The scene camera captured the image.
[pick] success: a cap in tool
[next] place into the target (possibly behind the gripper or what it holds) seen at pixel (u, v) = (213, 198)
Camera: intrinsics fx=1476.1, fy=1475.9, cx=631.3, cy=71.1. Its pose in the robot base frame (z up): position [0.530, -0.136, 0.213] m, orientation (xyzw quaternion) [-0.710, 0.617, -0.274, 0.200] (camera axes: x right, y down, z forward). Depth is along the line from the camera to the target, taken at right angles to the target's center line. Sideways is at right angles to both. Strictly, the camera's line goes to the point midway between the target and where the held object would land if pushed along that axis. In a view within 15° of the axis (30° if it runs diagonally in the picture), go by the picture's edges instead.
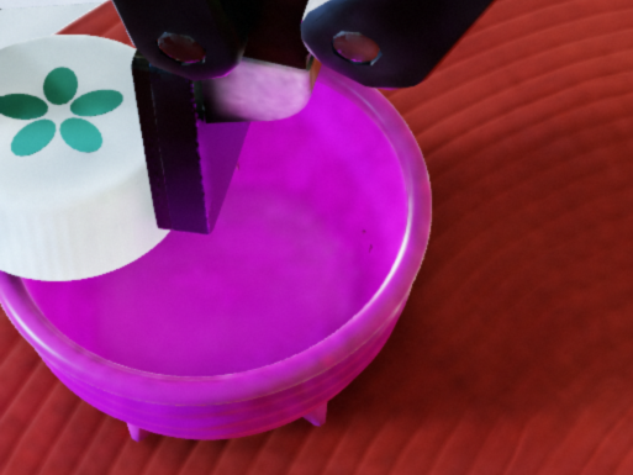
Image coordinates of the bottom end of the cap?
(73, 192)

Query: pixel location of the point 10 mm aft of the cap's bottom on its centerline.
(64, 144)

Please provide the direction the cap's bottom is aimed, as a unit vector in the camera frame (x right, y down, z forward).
[-0.16, 0.68, 0.71]

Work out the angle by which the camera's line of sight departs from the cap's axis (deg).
39

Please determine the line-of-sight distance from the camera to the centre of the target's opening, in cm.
21.1 cm

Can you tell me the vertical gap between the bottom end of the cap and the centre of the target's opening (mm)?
2.9

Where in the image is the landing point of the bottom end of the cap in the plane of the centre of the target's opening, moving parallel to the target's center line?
(76, 204)

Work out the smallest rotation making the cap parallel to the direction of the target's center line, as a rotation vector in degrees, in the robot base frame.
[0, -5, 0]

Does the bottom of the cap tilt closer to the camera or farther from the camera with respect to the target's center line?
Closer

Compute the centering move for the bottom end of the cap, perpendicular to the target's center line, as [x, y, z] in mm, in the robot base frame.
[4.3, -17.3, 0.0]

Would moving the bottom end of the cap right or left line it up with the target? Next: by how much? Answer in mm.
17.5 mm right

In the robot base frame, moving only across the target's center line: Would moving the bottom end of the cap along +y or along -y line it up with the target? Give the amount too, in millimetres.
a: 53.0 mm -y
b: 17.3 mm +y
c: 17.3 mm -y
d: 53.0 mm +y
c

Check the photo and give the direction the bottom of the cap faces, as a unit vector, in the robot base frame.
[-0.08, 0.01, -1.00]

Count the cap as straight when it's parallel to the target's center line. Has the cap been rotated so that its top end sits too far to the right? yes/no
yes

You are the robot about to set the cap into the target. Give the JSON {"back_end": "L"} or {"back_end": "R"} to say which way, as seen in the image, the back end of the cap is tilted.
{"back_end": "R"}
